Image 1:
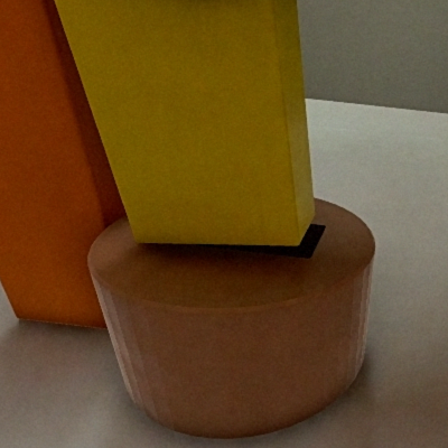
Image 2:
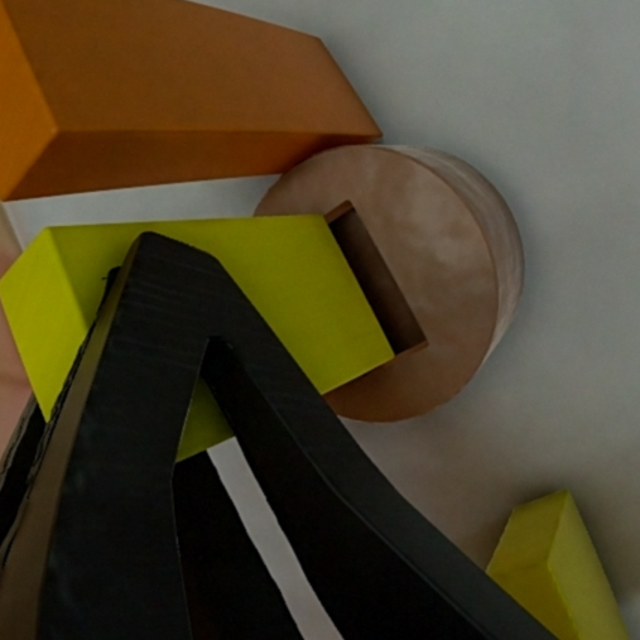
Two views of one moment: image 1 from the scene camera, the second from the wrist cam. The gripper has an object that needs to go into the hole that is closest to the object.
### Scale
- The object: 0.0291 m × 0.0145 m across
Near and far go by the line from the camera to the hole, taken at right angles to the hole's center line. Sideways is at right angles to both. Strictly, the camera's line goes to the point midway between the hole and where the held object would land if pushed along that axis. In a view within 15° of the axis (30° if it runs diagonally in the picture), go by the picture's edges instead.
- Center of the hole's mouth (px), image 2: [356, 290]
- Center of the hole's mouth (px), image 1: [245, 232]
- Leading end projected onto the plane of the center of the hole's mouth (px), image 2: [336, 298]
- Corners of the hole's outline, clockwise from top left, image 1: [150, 240], [191, 210], [326, 225], [310, 258]
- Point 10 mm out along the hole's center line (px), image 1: [241, 184]
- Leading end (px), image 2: [329, 301]
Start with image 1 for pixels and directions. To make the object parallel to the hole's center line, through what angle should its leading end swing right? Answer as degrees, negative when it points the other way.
-5.0
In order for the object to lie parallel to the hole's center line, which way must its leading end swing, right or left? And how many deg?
5.0° left
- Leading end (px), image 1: [232, 228]
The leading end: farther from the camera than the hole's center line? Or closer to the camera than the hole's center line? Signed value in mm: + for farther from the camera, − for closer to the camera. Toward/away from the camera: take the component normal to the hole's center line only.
-4
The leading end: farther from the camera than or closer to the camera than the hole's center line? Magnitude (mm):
4 mm closer
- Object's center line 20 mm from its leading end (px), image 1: [209, 116]
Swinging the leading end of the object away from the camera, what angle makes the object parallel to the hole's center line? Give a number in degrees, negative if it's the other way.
2.0
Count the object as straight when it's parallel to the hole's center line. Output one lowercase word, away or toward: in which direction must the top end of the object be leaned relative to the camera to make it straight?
toward
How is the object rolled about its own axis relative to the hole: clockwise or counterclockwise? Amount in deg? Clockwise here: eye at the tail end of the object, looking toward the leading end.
1.2° counterclockwise
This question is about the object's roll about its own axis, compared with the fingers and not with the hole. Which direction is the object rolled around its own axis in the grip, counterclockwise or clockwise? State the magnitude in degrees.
5.7° clockwise
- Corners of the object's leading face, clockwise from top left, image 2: [268, 252], [322, 213], [397, 356], [335, 387]
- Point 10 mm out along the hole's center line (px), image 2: [332, 302]
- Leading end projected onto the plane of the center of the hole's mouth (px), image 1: [233, 241]
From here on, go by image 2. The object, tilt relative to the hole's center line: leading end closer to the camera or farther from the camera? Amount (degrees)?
0.5° closer
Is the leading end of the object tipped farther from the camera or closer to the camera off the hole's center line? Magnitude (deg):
0.5° closer
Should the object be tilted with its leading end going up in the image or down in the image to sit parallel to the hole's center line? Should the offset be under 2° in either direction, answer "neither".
Up
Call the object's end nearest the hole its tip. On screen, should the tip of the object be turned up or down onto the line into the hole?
up
